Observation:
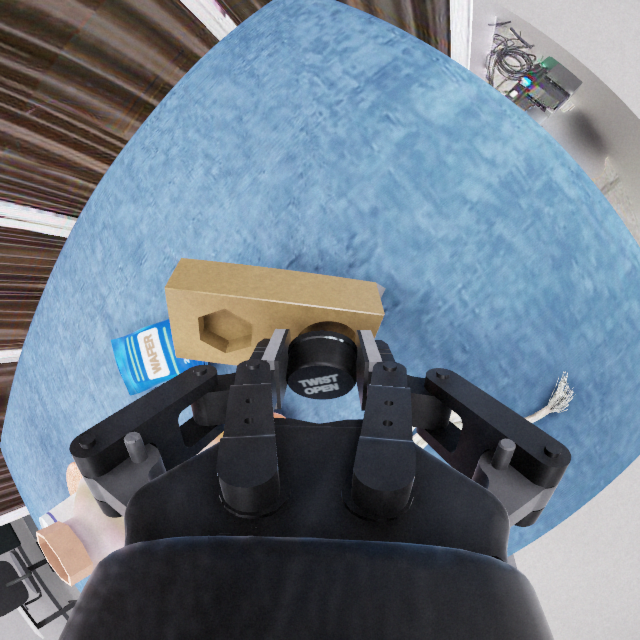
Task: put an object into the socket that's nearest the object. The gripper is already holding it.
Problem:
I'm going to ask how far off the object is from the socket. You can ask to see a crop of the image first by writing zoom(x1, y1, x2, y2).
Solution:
zoom(230, 240, 400, 410)
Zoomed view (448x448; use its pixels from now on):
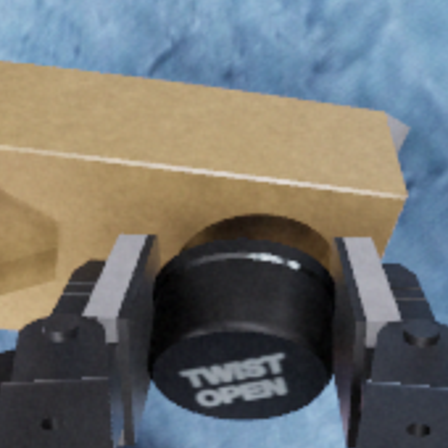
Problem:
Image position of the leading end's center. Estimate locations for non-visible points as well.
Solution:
[244, 297]
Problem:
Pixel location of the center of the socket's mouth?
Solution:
[255, 274]
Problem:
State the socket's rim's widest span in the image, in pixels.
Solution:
163
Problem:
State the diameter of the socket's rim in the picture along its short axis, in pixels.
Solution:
113
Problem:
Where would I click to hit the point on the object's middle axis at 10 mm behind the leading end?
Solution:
[243, 344]
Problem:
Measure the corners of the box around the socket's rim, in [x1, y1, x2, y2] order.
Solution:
[174, 214, 336, 327]
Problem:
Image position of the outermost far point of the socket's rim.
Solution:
[258, 327]
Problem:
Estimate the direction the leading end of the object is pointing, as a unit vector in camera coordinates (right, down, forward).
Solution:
[0.03, -0.74, 0.67]
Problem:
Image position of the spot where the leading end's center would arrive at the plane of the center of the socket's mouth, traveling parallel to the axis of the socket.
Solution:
[241, 223]
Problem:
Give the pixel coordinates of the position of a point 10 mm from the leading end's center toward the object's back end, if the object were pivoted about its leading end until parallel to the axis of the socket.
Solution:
[246, 341]
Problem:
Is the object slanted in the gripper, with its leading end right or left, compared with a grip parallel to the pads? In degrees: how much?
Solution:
0°
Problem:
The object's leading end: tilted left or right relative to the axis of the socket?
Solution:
Right
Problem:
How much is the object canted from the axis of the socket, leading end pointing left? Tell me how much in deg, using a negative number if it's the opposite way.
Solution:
-4
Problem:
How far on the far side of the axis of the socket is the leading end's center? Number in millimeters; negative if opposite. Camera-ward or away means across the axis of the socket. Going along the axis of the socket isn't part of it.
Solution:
-14.4
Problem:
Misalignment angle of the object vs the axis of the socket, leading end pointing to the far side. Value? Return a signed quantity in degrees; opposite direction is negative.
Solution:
-6
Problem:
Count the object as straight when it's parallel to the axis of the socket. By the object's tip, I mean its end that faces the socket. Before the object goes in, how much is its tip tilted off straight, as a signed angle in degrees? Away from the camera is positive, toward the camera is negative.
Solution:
-6°
